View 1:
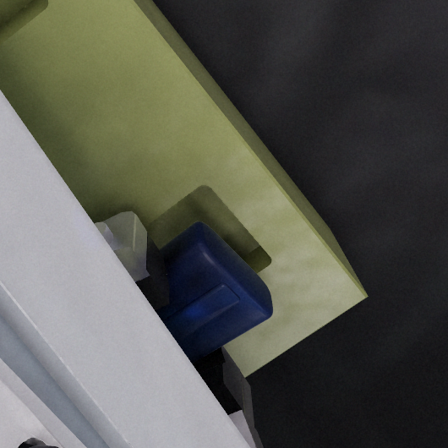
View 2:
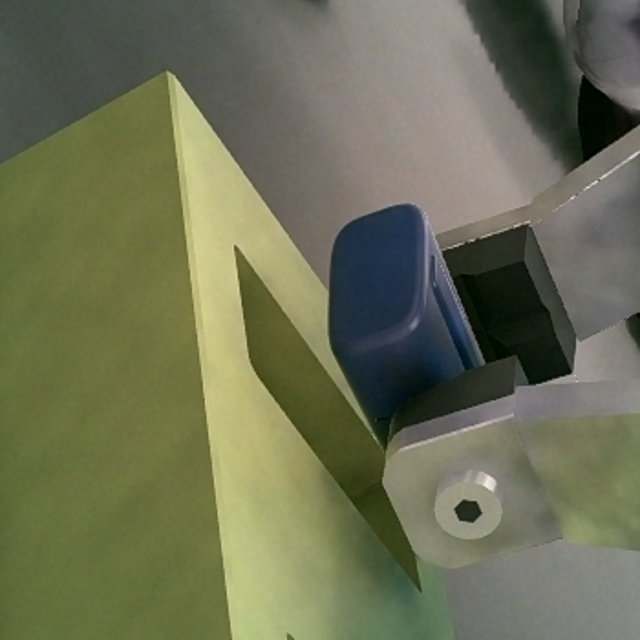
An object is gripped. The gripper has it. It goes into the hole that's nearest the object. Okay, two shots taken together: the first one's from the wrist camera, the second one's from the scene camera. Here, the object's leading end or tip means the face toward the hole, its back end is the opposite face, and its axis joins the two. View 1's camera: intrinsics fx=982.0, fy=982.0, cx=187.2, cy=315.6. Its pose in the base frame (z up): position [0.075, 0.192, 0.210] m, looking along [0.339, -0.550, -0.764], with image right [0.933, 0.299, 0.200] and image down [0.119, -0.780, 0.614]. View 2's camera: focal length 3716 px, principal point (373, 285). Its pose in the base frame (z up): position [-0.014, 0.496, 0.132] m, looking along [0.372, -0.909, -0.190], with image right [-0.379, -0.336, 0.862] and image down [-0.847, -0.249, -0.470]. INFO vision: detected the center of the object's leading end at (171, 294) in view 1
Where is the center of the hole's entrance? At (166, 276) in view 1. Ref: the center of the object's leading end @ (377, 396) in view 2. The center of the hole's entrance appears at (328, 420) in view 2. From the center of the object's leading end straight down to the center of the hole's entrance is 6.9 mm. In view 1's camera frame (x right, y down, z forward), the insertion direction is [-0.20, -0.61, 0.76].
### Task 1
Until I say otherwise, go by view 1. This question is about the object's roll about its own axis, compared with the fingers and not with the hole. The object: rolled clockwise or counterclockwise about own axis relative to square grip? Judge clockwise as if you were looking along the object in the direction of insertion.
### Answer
counterclockwise
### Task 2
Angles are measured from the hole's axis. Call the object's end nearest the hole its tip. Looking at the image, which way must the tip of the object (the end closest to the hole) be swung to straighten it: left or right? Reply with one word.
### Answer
left
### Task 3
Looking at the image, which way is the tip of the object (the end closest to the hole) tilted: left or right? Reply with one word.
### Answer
right
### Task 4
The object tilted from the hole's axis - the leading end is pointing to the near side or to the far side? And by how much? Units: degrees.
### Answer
5° to the far side
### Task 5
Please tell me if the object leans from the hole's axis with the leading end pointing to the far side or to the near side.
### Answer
far side
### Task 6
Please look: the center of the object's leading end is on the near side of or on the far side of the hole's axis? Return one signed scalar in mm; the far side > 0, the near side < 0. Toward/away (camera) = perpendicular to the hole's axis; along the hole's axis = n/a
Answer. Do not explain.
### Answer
0
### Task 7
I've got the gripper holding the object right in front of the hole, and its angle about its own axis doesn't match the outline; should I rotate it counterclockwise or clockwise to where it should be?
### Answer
Rotate it 6° clockwise.
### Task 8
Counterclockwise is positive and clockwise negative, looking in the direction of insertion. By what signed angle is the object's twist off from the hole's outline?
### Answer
+6°
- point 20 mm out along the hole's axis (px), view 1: (184, 330)
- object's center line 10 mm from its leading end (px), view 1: (169, 321)
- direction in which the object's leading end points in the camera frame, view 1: [0.03, -0.60, 0.80]
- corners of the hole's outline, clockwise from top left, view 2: (232, 240), (398, 470), (423, 602), (249, 366)
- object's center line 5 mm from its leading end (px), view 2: (415, 386)
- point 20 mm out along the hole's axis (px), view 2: (467, 345)
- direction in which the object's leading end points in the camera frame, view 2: [-0.94, 0.25, 0.24]
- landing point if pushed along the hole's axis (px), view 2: (329, 422)
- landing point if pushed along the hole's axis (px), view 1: (166, 276)
